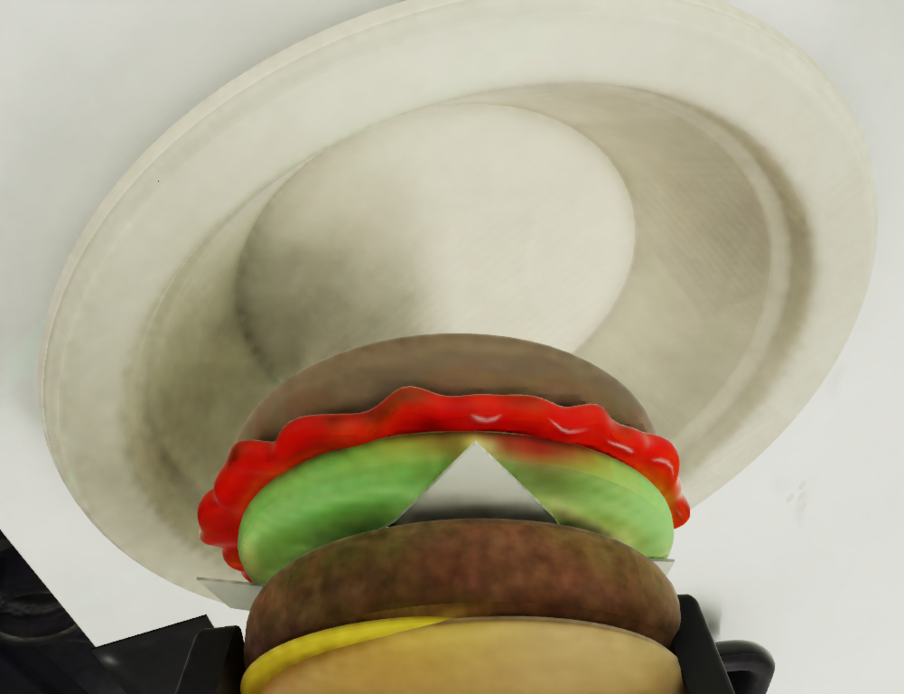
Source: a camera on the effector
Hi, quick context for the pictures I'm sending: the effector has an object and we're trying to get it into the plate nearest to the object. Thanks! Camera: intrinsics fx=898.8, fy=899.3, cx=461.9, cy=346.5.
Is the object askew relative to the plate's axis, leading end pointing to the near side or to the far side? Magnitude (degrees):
Near side, 4°
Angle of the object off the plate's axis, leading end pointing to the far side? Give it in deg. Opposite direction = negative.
-4
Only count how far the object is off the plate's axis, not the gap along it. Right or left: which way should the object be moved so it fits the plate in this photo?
right
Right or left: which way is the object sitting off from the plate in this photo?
left
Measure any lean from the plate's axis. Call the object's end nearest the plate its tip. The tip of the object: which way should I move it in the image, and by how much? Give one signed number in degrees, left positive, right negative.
14°
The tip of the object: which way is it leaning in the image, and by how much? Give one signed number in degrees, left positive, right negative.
-14°
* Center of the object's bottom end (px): [445, 446]
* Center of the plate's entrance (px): [501, 392]
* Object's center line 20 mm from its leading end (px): [448, 548]
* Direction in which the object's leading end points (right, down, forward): [-0.04, -0.80, 0.60]
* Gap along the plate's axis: 0.0098 m
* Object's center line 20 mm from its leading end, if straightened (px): [475, 537]
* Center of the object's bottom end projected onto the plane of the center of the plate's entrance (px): [432, 407]
